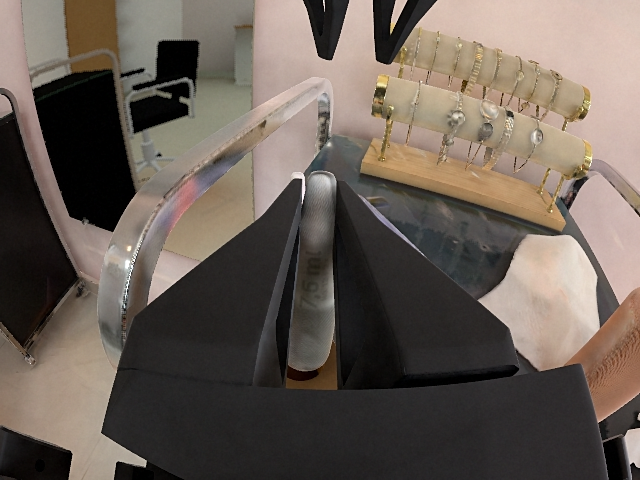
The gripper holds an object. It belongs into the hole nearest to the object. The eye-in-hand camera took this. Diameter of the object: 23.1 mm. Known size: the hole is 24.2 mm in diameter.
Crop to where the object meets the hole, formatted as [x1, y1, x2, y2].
[170, 150, 390, 370]
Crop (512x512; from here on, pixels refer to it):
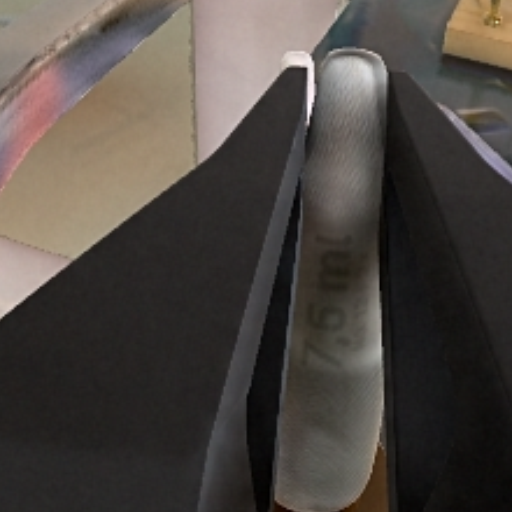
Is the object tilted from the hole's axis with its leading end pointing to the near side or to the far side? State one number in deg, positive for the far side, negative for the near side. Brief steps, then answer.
If it were straight, the object would be seen about 30° from end-on
It's seen about 38° from end-on
Its top leans 38 - 30 = 8° to the far side, so its leading end points to the near side
Answer: -8
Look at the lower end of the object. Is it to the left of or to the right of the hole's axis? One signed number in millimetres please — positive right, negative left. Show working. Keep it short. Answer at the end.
Leading end at [313, 477], hole at [303, 486]
Gap along the axis ≈ 5.0 mm
Pushed straight in, it lands at [312, 489]
Its miss has a component of 9.4 px right
Scale that way ≈ 4.83 px/mm
Offset = 9.4 / 4.83 = 1.9 mm
Answer: +1.9
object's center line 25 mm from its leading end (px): [321, 392]
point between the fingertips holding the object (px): [345, 102]
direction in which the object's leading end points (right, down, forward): [-0.09, 0.85, 0.53]
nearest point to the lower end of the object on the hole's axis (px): [304, 474]
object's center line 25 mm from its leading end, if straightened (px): [320, 407]
